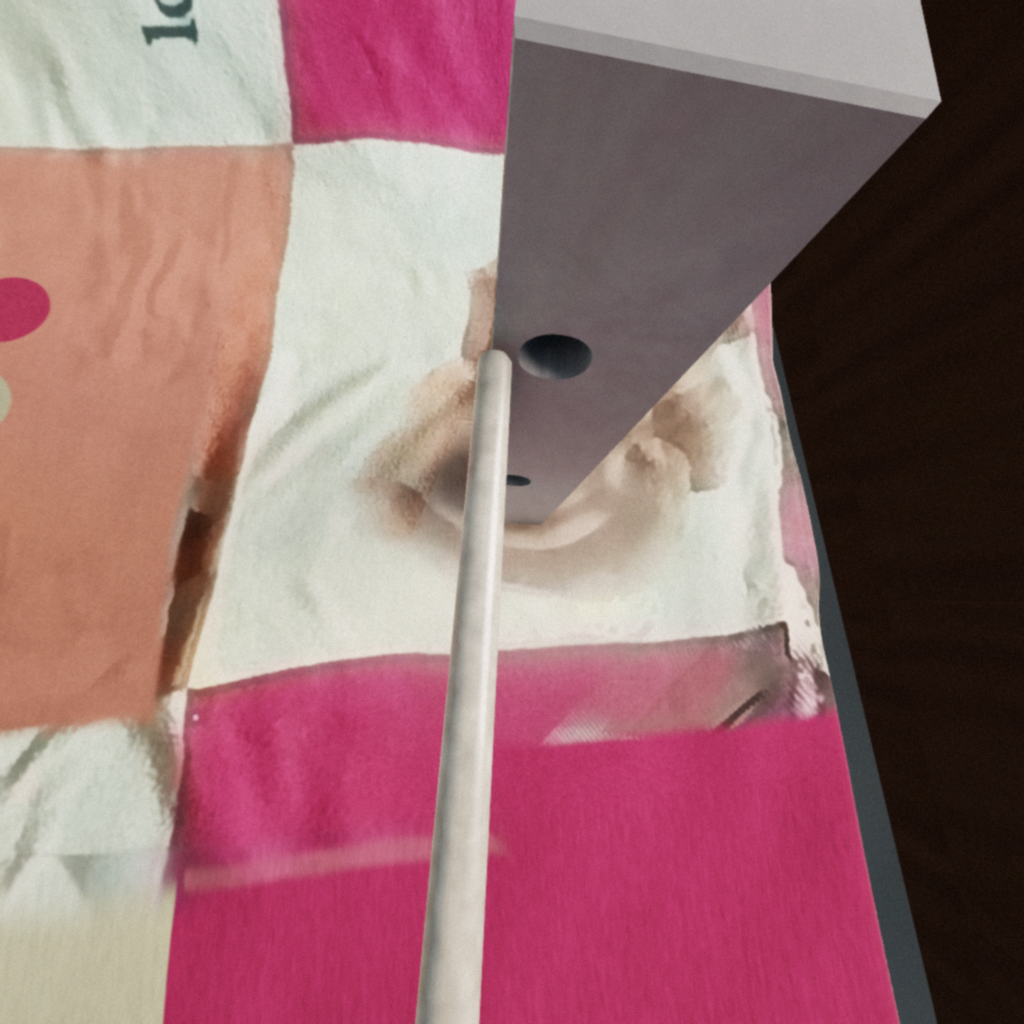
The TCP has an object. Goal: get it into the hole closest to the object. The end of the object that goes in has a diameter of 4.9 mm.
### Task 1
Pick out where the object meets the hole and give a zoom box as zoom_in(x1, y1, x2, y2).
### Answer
zoom_in(340, 210, 650, 520)
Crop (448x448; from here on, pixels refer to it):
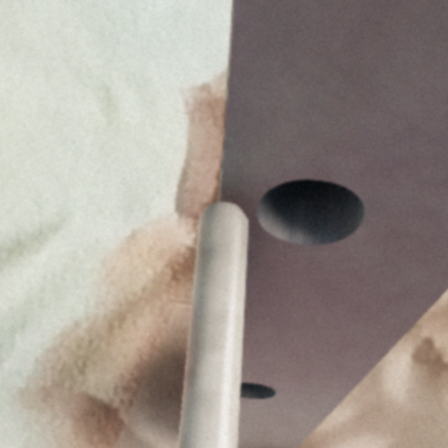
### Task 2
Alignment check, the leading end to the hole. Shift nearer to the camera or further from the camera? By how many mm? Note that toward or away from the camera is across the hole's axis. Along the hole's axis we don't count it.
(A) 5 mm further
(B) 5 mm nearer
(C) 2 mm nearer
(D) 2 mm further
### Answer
D
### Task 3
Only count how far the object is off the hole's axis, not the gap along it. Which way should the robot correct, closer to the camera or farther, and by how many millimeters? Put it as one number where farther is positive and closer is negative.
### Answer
+2 mm
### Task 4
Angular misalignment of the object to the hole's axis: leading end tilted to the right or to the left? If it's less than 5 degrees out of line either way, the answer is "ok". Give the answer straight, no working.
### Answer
ok
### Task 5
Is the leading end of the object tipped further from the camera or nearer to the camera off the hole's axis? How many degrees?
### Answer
1 degree nearer
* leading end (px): (224, 213)
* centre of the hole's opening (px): (309, 215)
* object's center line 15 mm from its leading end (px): (213, 364)
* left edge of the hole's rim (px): (256, 210)
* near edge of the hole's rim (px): (317, 179)
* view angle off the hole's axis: 56 degrees
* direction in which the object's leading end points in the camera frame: [0.06, -0.98, 0.21]
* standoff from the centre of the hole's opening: 2 mm
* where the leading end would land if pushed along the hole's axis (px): (226, 193)
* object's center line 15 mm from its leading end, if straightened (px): (208, 363)
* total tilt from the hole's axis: 2 degrees
